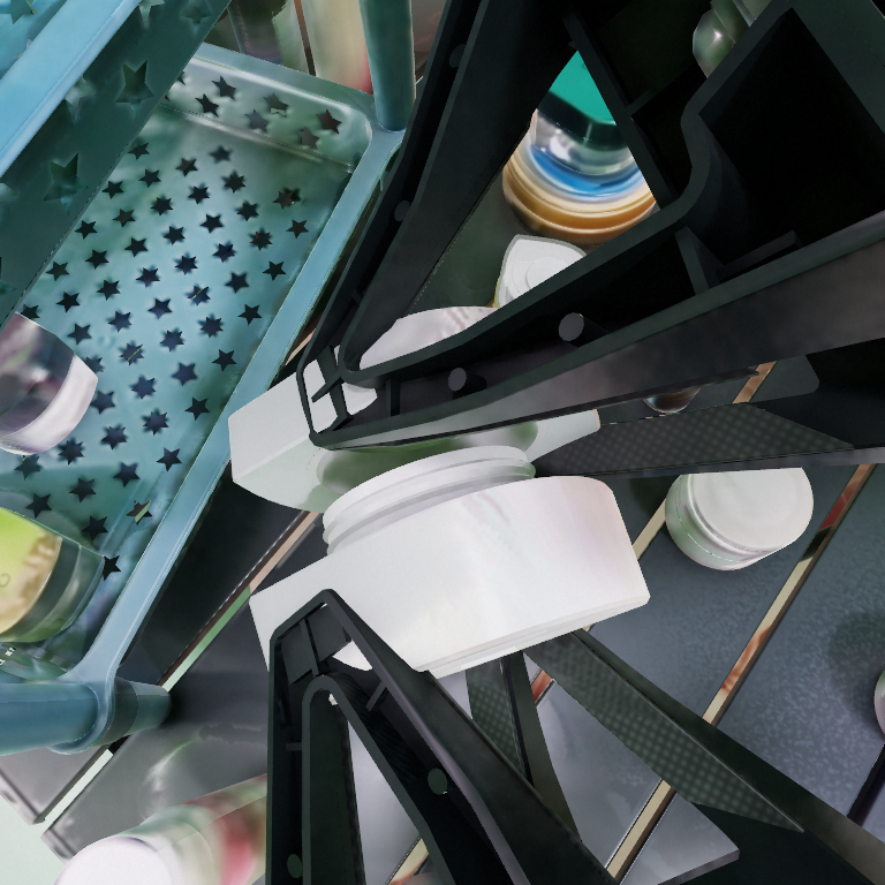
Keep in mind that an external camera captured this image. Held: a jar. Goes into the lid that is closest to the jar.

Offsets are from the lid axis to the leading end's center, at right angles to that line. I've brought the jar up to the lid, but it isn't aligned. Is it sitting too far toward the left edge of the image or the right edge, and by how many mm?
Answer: The left edge, 1.7 mm

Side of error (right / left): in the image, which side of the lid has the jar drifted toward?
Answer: Left

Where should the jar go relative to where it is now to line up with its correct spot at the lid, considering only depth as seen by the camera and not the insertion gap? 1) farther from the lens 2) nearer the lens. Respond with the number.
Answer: 2

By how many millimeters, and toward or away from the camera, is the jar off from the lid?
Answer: 1.8 mm away from the camera.

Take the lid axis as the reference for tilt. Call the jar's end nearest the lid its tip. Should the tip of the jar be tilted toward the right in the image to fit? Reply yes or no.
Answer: yes

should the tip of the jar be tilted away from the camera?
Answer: yes

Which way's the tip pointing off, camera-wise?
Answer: Toward the camera.
